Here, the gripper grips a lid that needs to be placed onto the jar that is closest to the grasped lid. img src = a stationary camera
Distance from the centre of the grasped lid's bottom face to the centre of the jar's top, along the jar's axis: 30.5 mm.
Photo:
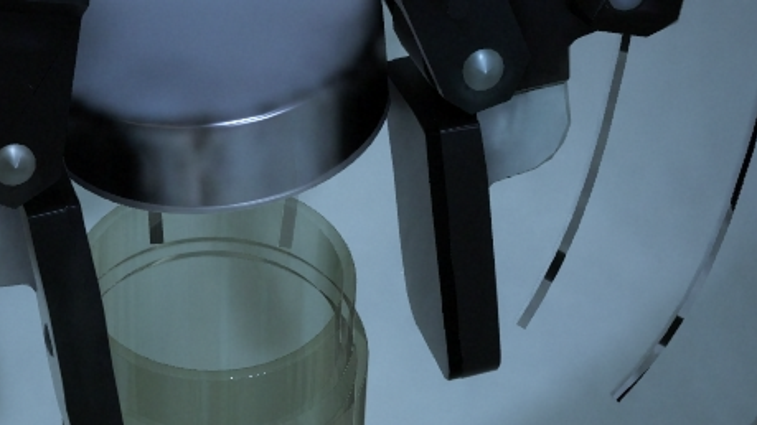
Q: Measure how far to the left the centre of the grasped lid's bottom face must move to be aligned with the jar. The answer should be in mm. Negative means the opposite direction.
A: 0
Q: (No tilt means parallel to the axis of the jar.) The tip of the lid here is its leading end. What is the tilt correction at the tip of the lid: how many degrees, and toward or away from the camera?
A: 5° away from the camera
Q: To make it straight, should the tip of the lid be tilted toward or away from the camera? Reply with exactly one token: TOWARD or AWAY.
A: AWAY
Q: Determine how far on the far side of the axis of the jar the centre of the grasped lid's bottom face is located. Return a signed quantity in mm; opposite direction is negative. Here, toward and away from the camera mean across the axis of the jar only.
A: 0
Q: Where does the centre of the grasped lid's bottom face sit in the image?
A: (215, 106)
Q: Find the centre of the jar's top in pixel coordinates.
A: (213, 275)
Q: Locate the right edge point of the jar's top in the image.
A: (357, 275)
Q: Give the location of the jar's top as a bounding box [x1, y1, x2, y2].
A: [71, 178, 355, 377]
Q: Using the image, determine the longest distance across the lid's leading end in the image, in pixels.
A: 352
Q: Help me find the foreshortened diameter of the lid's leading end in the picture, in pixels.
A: 207
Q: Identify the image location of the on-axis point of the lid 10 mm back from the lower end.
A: (207, 41)
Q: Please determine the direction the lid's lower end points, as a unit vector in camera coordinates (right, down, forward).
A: [0.08, 0.75, 0.66]
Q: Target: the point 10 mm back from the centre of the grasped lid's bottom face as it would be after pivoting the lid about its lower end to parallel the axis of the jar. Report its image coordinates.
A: (215, 44)
